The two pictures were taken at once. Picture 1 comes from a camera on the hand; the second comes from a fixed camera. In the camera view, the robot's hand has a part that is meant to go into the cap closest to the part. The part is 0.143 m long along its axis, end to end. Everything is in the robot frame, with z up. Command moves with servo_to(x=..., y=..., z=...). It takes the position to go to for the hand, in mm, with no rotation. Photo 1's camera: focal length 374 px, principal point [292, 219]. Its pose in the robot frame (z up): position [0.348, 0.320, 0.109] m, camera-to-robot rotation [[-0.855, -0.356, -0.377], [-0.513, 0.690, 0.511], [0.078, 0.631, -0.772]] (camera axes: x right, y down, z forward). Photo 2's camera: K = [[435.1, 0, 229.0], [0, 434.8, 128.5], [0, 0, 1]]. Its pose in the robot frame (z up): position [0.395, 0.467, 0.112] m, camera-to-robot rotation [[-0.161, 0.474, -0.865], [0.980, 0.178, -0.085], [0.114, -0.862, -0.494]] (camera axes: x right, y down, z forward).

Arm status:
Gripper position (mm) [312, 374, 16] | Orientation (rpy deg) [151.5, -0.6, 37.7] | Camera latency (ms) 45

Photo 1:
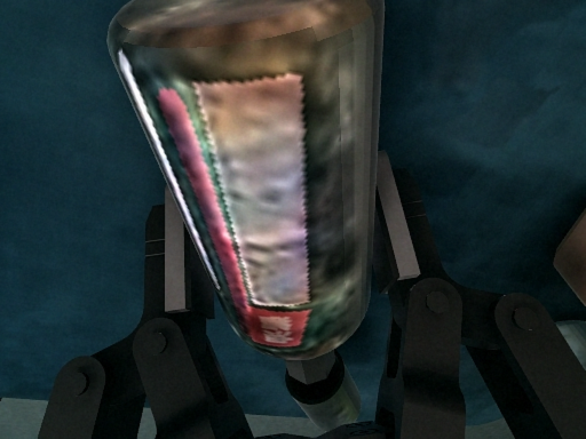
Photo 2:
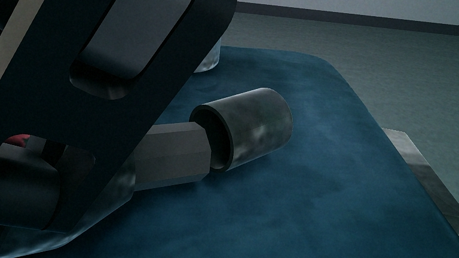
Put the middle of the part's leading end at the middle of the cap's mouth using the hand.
servo_to(x=308, y=378, z=20)
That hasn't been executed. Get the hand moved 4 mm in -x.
servo_to(x=308, y=374, z=16)
